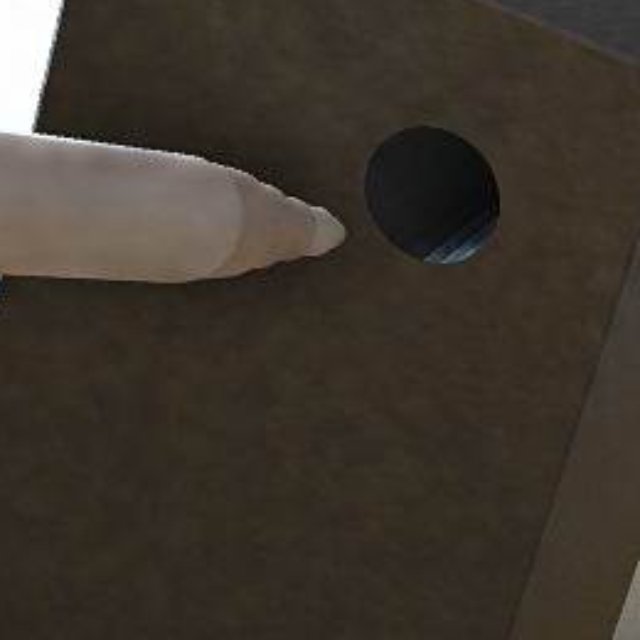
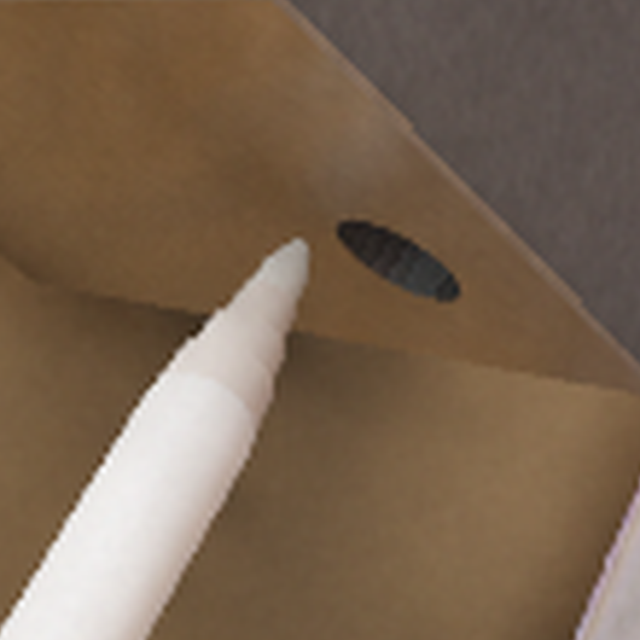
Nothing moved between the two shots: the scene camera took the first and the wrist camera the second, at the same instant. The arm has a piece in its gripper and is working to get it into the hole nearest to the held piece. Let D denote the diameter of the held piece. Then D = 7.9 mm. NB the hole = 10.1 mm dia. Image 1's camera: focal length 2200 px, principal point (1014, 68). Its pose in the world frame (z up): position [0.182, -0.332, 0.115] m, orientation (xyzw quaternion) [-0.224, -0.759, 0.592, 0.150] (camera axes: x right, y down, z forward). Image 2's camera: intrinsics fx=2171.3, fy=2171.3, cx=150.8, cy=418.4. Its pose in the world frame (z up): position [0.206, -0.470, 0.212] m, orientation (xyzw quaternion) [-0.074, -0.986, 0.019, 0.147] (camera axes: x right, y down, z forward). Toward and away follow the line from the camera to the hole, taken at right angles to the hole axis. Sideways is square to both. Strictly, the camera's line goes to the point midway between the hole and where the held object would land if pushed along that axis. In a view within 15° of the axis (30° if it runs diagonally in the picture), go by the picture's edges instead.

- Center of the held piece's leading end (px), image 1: (337, 233)
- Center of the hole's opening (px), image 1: (432, 195)
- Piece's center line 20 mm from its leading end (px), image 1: (161, 216)
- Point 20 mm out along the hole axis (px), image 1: (296, 295)
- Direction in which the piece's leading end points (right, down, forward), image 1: [0.25, 0.13, 0.96]
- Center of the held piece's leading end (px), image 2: (301, 245)
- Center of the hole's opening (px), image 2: (398, 260)
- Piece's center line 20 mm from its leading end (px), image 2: (185, 444)
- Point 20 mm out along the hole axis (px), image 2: (259, 496)
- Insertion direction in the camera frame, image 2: [0.51, -0.84, 0.20]
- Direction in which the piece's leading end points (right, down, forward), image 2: [0.43, -0.71, 0.56]
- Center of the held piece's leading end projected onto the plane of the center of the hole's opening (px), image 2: (318, 217)
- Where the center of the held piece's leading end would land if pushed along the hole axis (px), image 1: (354, 222)
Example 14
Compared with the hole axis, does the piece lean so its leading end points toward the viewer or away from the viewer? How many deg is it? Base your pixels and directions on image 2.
22° away
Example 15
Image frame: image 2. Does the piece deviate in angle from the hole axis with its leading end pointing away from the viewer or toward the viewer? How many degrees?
22° away
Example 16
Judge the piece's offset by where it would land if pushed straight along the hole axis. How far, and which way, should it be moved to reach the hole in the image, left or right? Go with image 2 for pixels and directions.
6.5 mm right
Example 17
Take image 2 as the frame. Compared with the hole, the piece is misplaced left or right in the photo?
Left
